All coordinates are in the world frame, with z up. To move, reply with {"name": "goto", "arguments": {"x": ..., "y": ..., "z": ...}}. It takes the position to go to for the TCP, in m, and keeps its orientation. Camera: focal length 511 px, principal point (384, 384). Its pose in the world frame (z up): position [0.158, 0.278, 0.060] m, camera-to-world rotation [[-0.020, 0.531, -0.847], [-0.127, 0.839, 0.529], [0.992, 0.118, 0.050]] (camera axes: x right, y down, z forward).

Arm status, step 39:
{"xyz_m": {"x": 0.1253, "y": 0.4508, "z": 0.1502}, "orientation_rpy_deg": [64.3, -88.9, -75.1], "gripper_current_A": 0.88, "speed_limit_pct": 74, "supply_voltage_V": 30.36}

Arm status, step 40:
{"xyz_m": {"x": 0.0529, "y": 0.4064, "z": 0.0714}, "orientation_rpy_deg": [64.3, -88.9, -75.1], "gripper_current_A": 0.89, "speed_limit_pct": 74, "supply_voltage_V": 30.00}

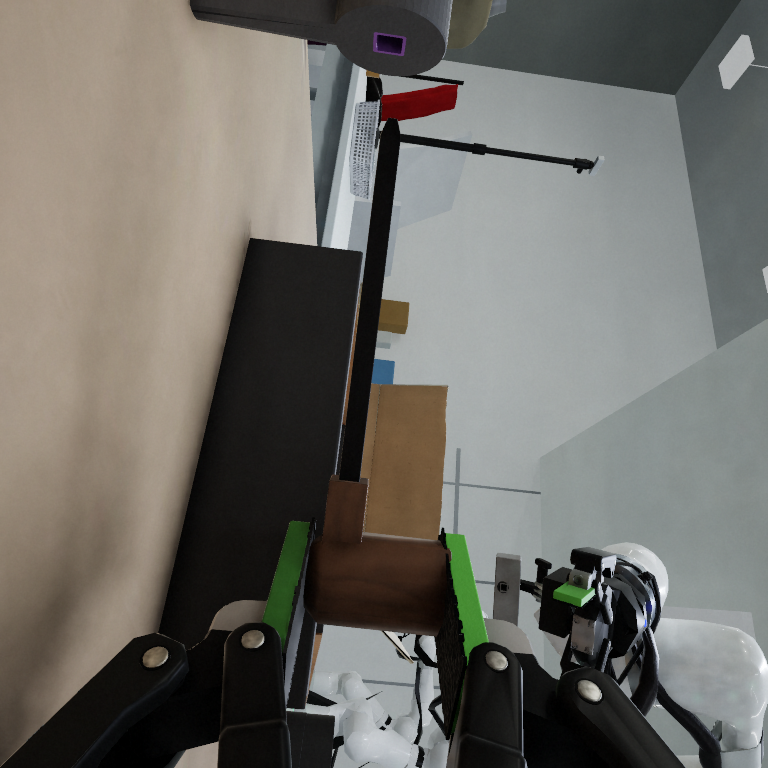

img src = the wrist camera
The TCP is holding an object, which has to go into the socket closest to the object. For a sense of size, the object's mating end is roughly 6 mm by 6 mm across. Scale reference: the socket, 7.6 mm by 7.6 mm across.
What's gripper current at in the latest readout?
0.89 A
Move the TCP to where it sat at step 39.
{"name": "goto", "arguments": {"x": 0.1253, "y": 0.4508, "z": 0.1502}}
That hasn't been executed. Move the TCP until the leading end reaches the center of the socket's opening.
{"name": "goto", "arguments": {"x": 0.0406, "y": 0.3878, "z": 0.0678}}
